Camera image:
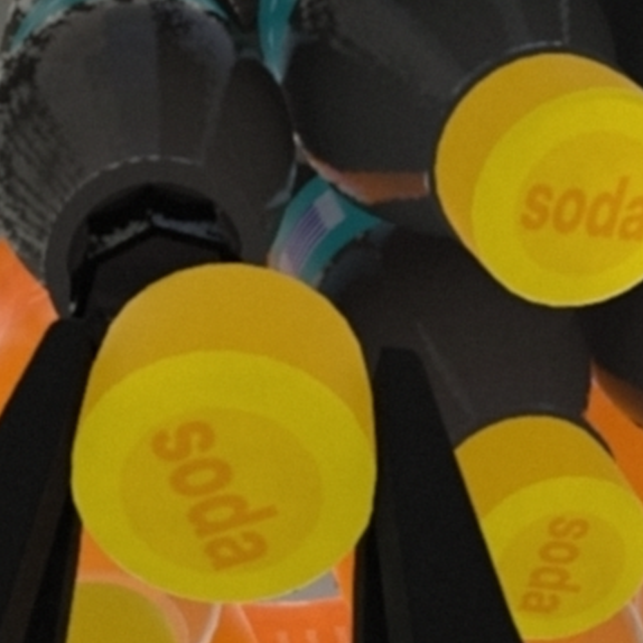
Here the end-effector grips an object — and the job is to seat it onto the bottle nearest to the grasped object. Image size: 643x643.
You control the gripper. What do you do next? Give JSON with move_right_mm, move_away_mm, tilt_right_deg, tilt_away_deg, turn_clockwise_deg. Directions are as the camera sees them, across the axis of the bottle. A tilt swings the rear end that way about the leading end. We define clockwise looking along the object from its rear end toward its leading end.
{"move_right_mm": -5.7, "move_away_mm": 3.3, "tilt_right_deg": 9, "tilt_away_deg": -1, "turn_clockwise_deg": 0}
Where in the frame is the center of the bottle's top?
(163, 313)
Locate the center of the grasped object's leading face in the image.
(230, 386)
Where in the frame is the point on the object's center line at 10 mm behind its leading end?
(225, 439)
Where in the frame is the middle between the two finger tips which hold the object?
(232, 362)
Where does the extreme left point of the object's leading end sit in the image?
(98, 402)
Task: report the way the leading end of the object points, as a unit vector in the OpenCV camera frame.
[0.08, -0.49, 0.87]
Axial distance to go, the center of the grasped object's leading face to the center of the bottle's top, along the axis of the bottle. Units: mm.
28 mm
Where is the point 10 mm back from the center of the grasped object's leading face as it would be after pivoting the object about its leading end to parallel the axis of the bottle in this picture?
(242, 434)
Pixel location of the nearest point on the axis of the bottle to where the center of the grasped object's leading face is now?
(181, 424)
